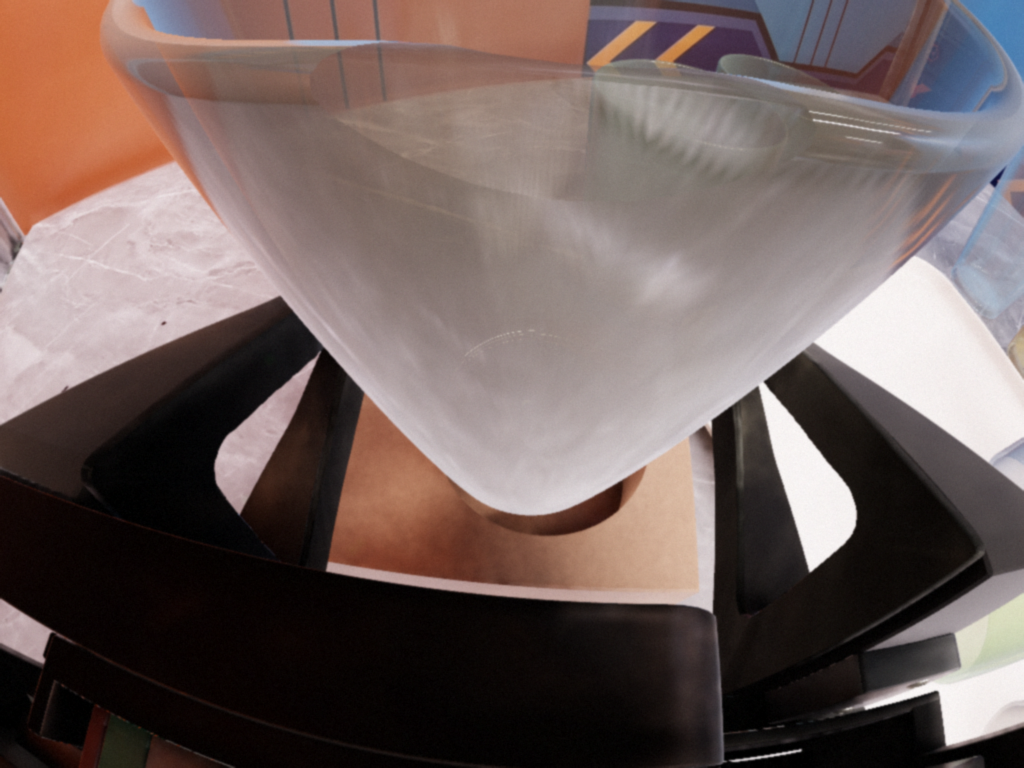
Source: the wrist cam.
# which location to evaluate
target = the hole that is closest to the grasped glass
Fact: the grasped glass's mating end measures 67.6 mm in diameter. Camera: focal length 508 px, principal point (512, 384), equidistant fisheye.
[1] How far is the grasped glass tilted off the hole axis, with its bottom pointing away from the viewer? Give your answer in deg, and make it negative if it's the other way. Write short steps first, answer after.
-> If it were straight, the grasped glass would be seen about 29° from end-on
It's seen about 20° from end-on
Its upper end leans 29 - 20 = 9° toward the viewer, so its bottom points away from the viewer
Answer: 9

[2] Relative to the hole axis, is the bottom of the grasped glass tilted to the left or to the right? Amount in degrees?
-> 0°
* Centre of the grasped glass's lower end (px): (530, 421)
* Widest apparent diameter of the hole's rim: 213 px
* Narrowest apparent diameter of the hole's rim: 188 px
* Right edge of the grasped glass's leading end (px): (624, 436)
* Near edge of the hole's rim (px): (527, 534)
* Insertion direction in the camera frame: [-0.04, 0.55, 0.84]
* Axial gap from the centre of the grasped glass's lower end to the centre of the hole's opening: 6.4 mm
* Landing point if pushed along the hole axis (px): (529, 430)
